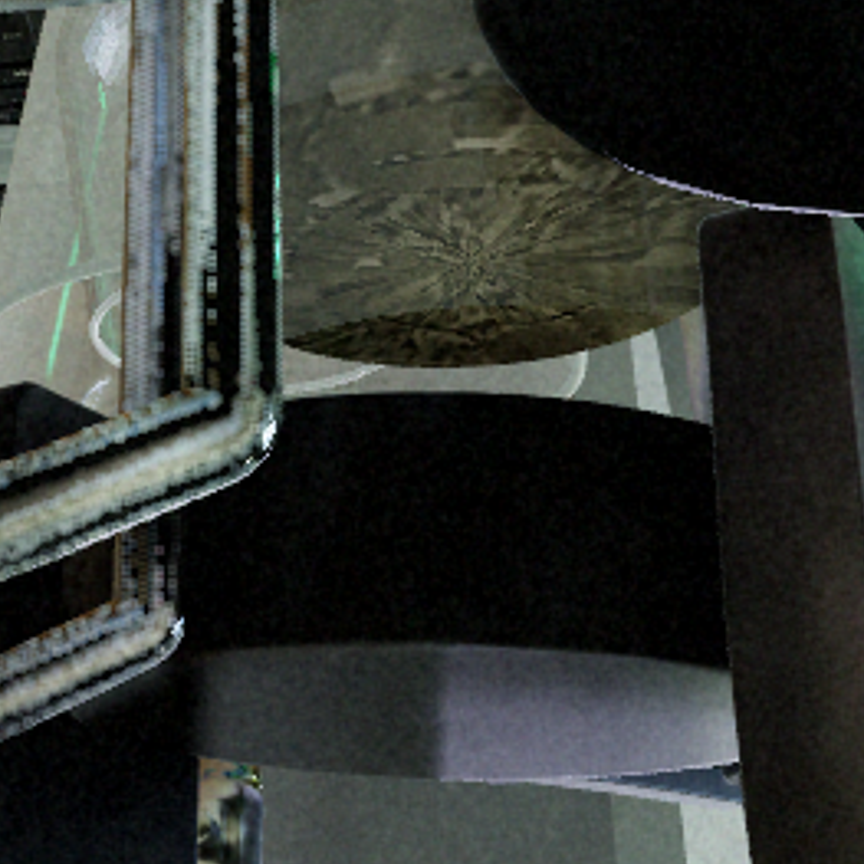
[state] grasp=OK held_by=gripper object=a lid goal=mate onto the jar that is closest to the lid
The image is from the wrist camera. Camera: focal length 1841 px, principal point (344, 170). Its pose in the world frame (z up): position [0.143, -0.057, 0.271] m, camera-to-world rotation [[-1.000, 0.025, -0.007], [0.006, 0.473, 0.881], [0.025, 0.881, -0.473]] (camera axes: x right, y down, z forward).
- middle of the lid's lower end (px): (444, 514)
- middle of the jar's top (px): (470, 262)
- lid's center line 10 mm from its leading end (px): (443, 681)
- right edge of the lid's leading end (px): (822, 517)
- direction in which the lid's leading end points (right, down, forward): [0.03, -0.90, 0.44]
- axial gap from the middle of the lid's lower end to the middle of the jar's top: 17.7 mm
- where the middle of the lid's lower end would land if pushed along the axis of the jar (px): (430, 252)
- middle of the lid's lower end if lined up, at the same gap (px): (486, 521)
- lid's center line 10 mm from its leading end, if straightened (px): (452, 680)

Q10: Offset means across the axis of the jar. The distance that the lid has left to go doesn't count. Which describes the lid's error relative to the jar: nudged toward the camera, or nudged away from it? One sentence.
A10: It's nudged toward the camera.

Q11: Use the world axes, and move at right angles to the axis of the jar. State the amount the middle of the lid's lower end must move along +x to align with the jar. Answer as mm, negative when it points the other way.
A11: -2.7

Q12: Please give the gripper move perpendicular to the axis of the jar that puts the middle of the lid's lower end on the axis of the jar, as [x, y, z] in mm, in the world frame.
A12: [-2.7, 1.7, 0.0]

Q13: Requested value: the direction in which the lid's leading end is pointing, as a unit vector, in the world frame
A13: [-0.06, -0.03, -1.00]

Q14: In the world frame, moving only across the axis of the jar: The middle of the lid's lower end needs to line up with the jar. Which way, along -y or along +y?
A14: +y

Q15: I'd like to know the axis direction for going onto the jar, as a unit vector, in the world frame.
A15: [0.00, 0.00, -1.00]

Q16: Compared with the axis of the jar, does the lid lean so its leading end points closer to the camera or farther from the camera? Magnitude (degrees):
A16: closer, 2°

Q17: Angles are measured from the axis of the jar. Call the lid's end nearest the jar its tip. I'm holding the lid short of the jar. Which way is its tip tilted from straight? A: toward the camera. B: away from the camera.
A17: A

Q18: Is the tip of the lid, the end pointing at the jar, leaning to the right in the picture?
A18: Yes

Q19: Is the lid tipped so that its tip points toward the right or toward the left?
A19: Its tip points toward the right.
